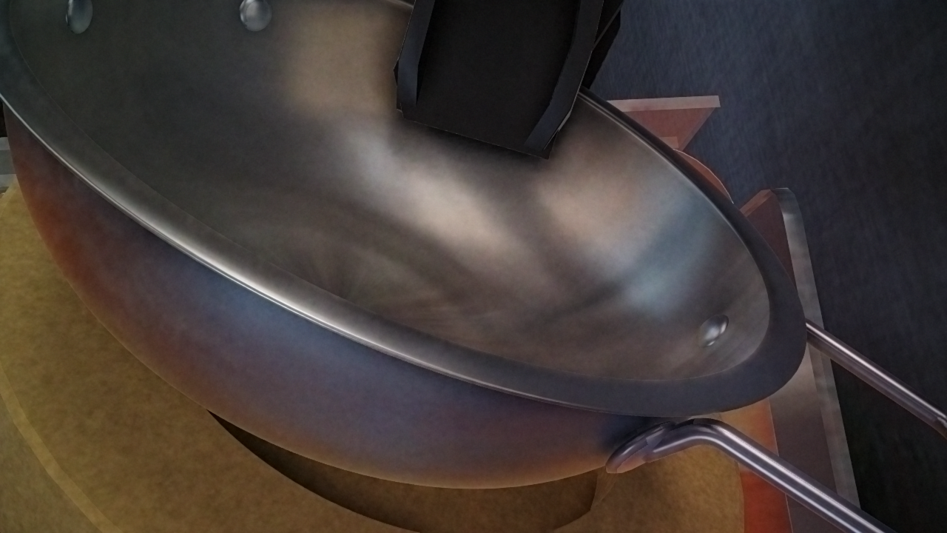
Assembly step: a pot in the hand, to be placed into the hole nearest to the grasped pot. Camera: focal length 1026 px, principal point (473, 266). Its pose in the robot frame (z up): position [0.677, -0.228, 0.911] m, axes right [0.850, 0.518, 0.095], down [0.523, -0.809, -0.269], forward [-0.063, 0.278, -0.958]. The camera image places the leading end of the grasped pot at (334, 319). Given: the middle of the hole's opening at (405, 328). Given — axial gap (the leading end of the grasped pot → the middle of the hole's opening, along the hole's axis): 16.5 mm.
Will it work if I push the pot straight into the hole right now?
Not yet. Swing the pot's rear end 5 degrees toward the camera, pivoting on its leading end. Shift the pot 9.6 mm right and 28.3 mm away from the camera. Then push it straight in.

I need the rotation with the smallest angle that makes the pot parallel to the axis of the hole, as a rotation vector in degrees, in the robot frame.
[5, 2, -1]

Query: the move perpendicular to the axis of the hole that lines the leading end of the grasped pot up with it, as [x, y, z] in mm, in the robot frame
[5.5, 21.5, -20.0]

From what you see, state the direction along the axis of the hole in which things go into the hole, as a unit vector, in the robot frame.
[0.00, -0.68, -0.73]

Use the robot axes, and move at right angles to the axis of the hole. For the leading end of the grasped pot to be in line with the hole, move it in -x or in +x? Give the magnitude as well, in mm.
+x, 5.5 mm
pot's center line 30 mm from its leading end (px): (427, 117)
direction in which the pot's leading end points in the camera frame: [-0.42, 0.80, 0.43]
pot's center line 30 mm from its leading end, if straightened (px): (428, 127)
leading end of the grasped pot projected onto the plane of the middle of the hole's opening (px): (291, 406)
